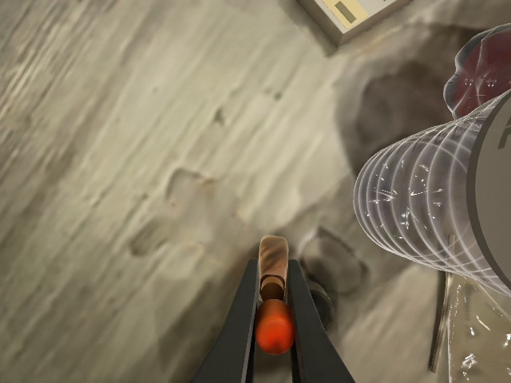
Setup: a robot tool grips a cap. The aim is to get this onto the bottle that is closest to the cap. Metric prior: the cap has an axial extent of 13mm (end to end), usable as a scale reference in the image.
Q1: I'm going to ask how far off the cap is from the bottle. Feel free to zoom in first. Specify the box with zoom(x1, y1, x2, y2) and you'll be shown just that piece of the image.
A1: zoom(220, 260, 320, 360)
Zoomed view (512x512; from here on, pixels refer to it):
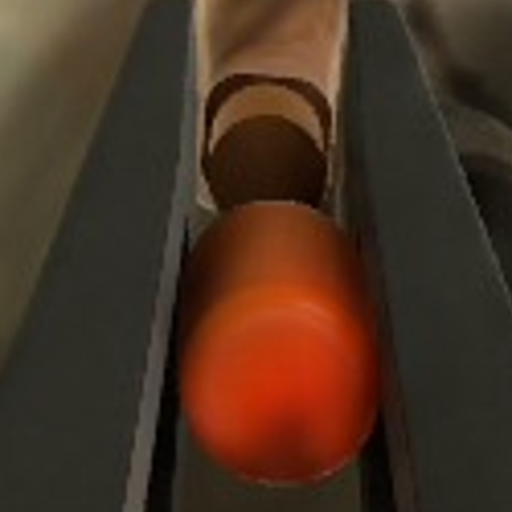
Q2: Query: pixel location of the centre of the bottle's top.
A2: (266, 175)
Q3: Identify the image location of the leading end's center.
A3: (274, 287)
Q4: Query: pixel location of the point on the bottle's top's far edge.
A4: (267, 236)
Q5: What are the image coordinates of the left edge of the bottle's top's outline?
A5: (206, 174)
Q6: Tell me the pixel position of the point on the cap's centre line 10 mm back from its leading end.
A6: (278, 362)
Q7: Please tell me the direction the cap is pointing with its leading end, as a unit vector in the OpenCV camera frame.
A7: [0.04, -0.02, 1.00]
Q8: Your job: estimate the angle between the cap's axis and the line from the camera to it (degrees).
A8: 24°
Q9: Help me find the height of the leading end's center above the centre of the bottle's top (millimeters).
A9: 16.1 mm
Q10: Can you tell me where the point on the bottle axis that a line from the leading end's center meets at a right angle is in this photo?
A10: (267, 251)
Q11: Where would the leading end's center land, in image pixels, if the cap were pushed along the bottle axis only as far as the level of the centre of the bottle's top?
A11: (272, 206)
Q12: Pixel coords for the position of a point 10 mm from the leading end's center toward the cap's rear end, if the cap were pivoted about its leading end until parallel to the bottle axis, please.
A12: (275, 352)
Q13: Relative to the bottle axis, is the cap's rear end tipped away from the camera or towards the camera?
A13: away
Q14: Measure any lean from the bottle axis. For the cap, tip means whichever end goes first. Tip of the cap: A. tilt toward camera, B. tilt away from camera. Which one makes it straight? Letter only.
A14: B
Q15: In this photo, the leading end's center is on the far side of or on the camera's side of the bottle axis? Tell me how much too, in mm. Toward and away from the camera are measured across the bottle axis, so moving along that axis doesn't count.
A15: far side, 2.4 mm
